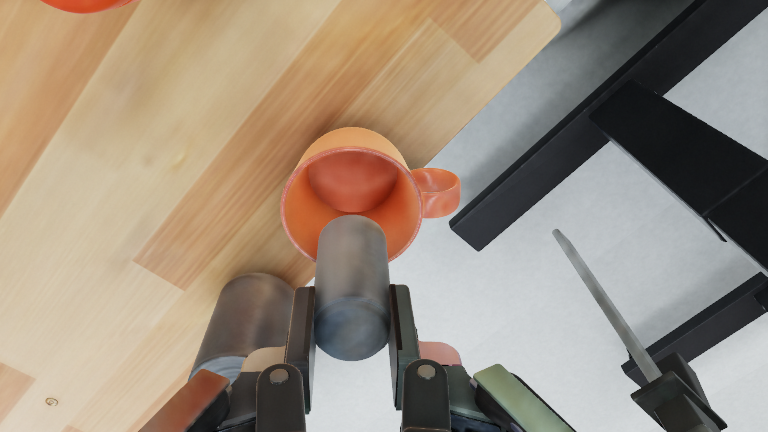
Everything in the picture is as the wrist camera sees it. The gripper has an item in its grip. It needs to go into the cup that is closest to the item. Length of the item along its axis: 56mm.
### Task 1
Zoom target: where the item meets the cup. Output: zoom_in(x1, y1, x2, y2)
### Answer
zoom_in(150, 100, 440, 390)
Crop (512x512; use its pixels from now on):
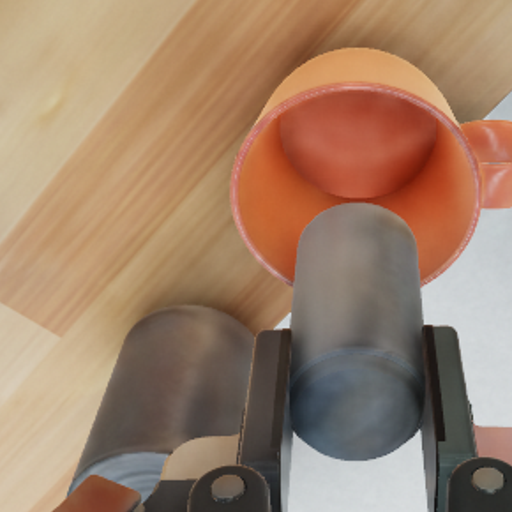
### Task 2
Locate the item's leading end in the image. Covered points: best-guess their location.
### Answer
[357, 252]
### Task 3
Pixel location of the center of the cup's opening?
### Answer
[357, 200]
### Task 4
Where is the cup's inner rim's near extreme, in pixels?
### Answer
[359, 90]
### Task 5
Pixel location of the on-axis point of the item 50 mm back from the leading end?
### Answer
[356, 398]
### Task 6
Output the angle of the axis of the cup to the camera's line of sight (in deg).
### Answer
29°
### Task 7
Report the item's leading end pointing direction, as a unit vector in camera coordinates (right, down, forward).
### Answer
[-0.05, -0.51, 0.86]
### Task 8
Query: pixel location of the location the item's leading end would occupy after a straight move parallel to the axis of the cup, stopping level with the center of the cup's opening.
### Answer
[357, 246]
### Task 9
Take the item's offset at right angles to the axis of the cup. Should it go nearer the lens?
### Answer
Yes
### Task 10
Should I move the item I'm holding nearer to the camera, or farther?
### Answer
I should move it nearer.
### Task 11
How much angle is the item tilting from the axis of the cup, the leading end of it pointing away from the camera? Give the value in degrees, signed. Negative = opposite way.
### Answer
-1
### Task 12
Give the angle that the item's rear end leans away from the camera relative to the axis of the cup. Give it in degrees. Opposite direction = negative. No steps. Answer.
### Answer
+1
